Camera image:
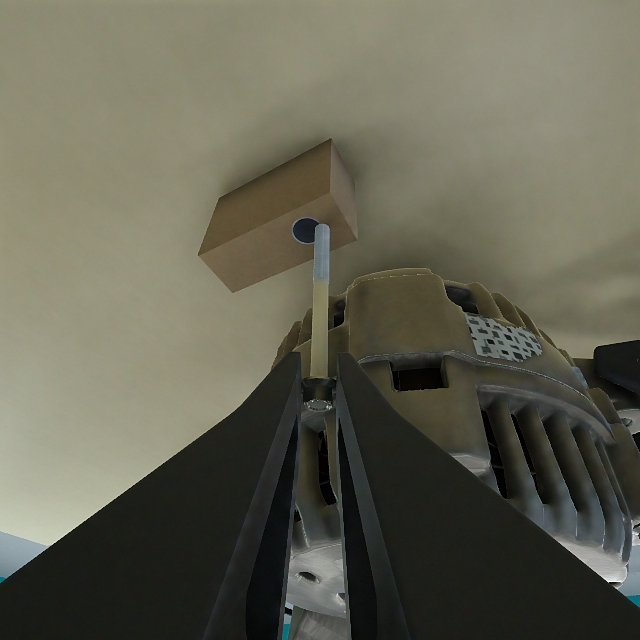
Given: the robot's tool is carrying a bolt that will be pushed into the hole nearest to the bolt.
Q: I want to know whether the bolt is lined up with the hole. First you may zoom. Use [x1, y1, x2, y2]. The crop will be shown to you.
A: [280, 200, 410, 330]
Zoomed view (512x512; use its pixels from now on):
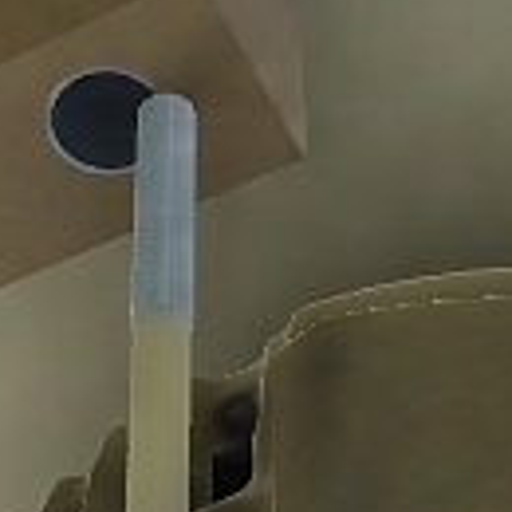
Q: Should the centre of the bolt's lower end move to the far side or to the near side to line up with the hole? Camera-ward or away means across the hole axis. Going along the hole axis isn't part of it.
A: Far side
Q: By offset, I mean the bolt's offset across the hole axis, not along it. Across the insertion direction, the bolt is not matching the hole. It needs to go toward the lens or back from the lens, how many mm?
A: Back from the lens, 2 mm.
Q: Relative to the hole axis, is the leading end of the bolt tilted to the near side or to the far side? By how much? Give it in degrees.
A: Near side, 7.0 deg
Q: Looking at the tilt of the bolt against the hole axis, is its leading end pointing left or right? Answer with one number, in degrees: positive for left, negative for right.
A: 1.0
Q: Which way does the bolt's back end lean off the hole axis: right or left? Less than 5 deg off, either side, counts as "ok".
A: ok
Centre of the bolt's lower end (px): [166, 110]
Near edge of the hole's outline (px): [110, 71]
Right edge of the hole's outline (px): [165, 125]
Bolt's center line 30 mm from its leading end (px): [160, 384]
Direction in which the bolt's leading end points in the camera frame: [0.02, -0.79, 0.61]
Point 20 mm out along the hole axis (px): [95, 270]
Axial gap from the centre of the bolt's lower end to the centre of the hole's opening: 1 mm
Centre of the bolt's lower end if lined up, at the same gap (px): [107, 131]
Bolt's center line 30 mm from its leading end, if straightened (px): [156, 348]
